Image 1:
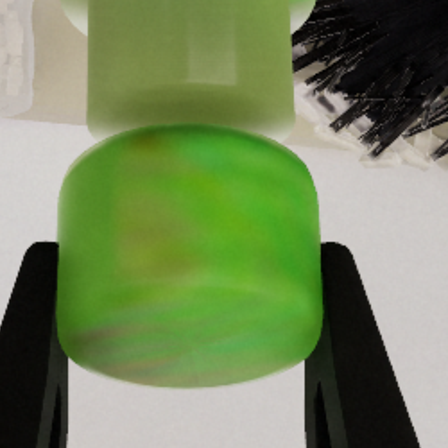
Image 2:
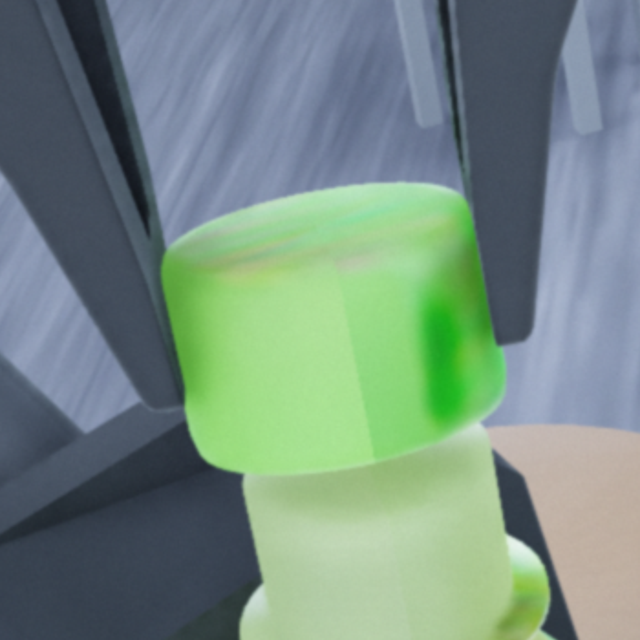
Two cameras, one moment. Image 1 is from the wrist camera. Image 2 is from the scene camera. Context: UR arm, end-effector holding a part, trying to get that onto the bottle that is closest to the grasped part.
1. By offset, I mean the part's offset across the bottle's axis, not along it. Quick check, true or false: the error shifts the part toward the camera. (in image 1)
False

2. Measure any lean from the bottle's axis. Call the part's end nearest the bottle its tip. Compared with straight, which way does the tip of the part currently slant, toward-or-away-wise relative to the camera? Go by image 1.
Away from the camera
